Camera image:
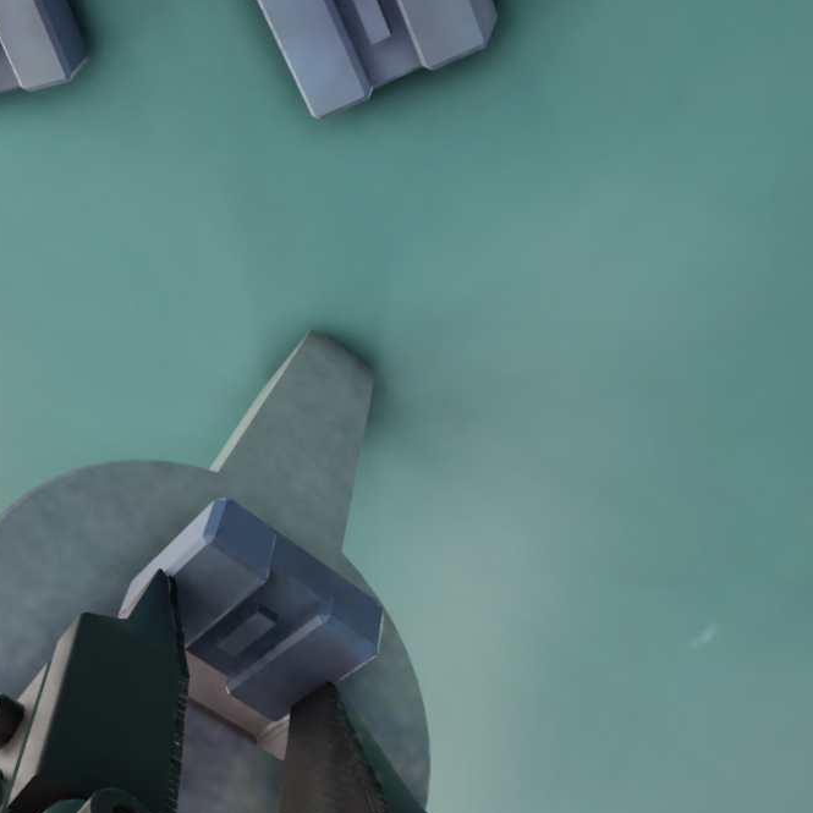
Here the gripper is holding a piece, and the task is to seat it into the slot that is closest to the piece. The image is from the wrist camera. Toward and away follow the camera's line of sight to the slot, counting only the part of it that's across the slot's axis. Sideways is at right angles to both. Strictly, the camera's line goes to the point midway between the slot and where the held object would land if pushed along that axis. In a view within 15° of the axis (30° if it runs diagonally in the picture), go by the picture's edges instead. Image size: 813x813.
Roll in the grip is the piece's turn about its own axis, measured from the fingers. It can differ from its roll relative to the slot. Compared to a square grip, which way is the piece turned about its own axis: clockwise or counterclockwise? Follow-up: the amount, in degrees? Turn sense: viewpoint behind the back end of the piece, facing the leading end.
counterclockwise, 1 degree
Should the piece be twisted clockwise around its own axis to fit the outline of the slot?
yes
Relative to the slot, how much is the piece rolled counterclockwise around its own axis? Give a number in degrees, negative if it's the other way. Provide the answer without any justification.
+2
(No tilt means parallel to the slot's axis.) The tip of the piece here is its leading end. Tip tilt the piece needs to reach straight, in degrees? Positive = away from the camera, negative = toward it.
+9°
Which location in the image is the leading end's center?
(203, 653)
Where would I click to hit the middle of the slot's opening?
(213, 686)
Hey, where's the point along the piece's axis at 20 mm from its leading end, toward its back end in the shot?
(285, 586)
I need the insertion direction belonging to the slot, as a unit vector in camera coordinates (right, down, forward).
[-0.46, 0.44, 0.77]
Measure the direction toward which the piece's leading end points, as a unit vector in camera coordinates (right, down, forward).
[-0.57, 0.48, 0.67]
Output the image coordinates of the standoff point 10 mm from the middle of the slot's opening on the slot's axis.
(245, 660)
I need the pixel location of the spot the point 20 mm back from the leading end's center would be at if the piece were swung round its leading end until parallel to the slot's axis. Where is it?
(270, 593)
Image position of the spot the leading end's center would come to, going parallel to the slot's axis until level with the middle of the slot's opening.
(194, 661)
